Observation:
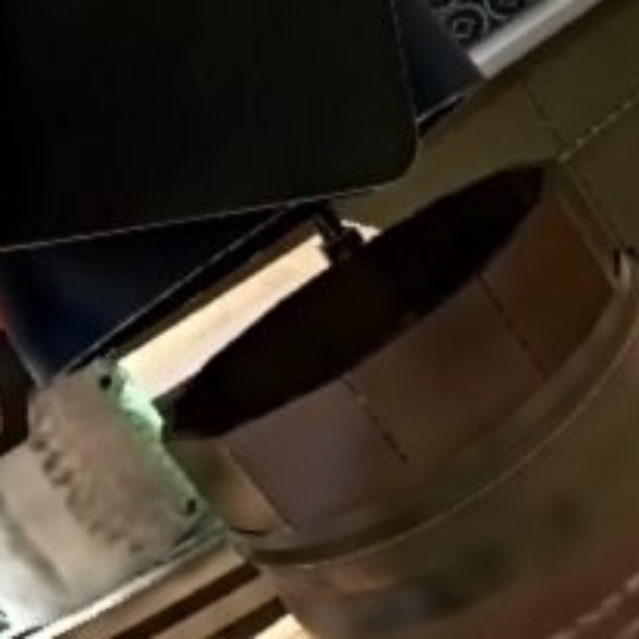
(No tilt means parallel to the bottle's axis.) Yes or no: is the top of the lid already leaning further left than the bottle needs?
yes
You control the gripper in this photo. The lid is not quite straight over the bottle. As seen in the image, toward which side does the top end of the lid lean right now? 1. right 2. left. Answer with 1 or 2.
2
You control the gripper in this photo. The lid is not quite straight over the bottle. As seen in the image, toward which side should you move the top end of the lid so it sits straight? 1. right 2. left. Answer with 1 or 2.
1
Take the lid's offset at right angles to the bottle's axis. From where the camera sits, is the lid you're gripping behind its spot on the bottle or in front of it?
Behind
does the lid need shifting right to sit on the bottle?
yes
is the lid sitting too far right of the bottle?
no
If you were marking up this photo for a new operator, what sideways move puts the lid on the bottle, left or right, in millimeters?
Right, 4.0 mm
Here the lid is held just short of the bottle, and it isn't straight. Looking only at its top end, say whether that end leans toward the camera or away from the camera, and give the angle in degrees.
Away from the camera, 7°
